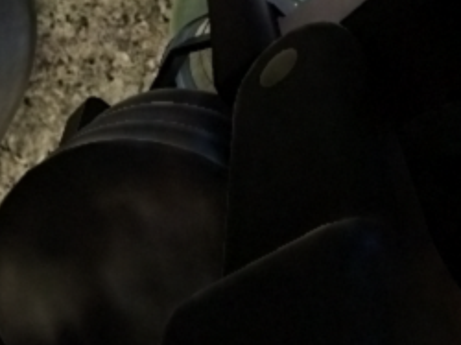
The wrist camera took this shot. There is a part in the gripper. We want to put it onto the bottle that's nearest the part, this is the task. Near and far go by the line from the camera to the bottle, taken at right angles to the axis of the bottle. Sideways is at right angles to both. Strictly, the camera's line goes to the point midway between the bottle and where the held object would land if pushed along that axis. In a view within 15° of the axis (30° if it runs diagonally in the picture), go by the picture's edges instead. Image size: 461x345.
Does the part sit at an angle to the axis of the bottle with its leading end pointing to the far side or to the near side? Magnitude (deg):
0.9° to the near side
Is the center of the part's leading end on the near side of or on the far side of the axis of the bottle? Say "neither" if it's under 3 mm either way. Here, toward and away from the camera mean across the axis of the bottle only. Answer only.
neither
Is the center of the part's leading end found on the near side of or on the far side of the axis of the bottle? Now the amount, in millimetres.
2 mm to the far side
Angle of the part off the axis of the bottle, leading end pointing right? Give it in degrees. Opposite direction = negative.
-0.7
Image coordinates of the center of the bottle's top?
(213, 106)
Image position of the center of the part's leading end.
(186, 209)
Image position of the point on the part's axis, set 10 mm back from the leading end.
(164, 256)
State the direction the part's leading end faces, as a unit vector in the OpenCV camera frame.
[0.20, -0.27, 0.94]
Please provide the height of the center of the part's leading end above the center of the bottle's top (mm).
33
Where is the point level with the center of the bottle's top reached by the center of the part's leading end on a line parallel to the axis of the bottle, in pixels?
(229, 126)
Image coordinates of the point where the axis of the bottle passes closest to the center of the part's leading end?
(163, 180)
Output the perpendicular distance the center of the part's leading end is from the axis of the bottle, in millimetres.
4
